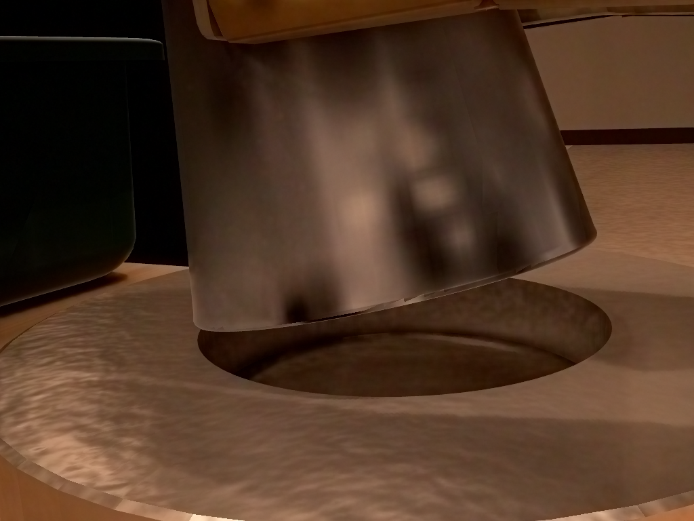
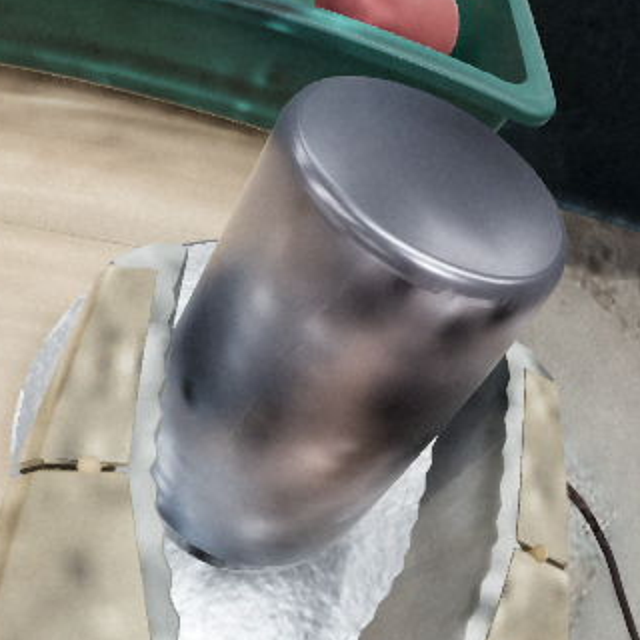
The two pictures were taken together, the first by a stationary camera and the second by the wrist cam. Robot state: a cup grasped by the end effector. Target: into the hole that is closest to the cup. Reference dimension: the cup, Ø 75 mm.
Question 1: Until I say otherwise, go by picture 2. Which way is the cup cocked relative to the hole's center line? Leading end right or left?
left
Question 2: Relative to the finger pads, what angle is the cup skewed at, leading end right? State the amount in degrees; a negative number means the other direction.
-2
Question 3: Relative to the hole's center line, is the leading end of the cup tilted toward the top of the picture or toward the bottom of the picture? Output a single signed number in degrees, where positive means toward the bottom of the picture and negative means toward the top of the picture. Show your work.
Leading end at (259,440)
50 mm back along its center line: (320,352)
If it were straight, that would be at (308,396)
The difference has a component of 46.3 px toward the top of the picture
At about 4.54 px/mm, that's 46.3 / 4.54 = 10.2 mm
Its back end leans asin(10.2 / 50) = 12° that way, so its leading end points toward the bottom of the picture
Answer: 12
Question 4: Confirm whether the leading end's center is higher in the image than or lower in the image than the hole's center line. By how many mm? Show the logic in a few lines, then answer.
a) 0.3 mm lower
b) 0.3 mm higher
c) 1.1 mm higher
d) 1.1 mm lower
Leading end at (259,440), hole at (256,449)
Gap along the axis ≈ 8.4 mm
Pushed straight in, it lands at (254,445)
Its miss has a component of 3.6 px toward the top of the picture
Scale that way ≈ 3.19 px/mm
Offset = 3.6 / 3.19 = 1.1 mm
Answer: c
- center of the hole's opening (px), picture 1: (401,319)
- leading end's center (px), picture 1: (392,277)
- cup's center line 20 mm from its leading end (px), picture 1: (369,172)
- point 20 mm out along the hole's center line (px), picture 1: (397,215)
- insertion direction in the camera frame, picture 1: [0.05, 0.97, 0.22]
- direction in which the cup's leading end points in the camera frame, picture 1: [0.22, 0.97, 0.08]
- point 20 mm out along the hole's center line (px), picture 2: (270,437)
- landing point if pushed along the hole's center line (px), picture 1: (394,320)
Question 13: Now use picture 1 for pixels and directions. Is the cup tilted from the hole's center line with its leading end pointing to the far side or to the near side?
near side
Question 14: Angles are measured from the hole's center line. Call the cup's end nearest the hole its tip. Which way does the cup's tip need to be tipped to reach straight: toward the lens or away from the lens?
Away from the lens, by 7°.
